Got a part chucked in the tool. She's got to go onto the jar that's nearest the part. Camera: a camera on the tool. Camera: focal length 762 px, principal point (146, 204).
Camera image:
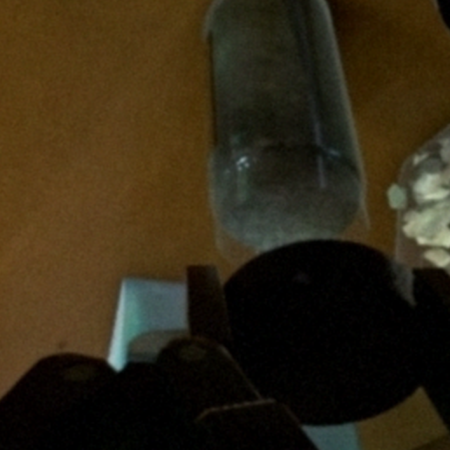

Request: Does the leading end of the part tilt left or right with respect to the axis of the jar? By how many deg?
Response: 0.0°
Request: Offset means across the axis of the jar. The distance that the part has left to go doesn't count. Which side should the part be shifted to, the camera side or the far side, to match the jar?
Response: The far side, 13.6 mm.
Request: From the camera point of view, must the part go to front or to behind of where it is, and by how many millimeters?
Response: To behind, 13.6 mm
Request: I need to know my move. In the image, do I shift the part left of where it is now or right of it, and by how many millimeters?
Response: Left of it, 3.3 mm
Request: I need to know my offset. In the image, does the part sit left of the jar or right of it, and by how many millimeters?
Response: Right of it, 3.3 mm
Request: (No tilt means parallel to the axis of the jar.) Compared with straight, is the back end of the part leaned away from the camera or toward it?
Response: Toward the camera
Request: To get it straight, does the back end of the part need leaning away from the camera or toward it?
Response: Away from the camera
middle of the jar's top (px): (288, 211)
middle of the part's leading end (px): (316, 316)
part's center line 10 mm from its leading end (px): (321, 350)
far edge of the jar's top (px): (294, 252)
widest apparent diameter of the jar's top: 138 px
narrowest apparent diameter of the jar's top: 85 px
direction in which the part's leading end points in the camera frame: [0.07, -0.61, 0.79]
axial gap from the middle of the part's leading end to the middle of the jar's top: 41.0 mm
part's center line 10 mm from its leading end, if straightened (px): (322, 357)
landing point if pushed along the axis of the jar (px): (297, 176)
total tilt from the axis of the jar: 12.7°
